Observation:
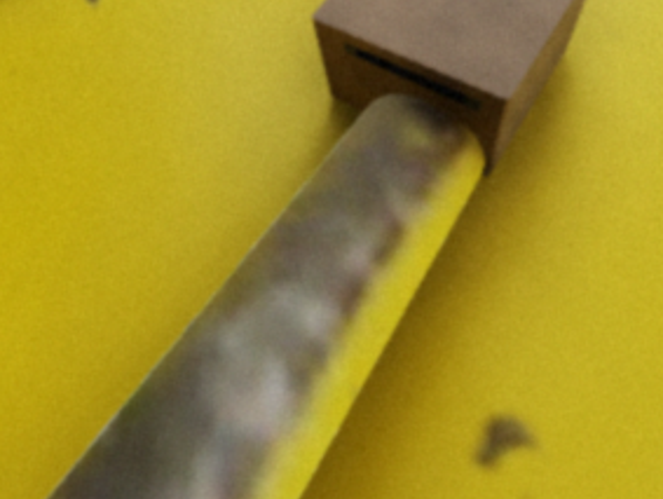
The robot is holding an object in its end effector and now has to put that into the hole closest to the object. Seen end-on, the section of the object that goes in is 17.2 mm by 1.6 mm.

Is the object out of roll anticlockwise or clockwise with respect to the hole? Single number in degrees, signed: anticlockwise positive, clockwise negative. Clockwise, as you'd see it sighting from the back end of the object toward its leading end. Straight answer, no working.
-11
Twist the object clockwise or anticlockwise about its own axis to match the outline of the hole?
Anticlockwise
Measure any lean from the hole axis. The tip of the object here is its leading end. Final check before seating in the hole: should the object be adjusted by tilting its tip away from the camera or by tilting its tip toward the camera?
It should be adjusted by tilting its tip 15° toward the camera.
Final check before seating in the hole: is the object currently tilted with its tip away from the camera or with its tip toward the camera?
It is tilted with its tip 15° away from the camera.
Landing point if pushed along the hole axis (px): (446, 102)
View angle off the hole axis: 61°
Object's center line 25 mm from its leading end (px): (354, 234)
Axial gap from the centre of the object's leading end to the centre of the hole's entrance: 2.2 mm
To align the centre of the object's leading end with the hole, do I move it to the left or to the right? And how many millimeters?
7.1 mm left
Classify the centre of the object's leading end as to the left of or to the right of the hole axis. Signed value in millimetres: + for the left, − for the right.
-7.1
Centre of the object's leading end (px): (439, 112)
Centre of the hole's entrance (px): (406, 74)
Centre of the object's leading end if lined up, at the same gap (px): (398, 84)
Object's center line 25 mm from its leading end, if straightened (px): (346, 248)
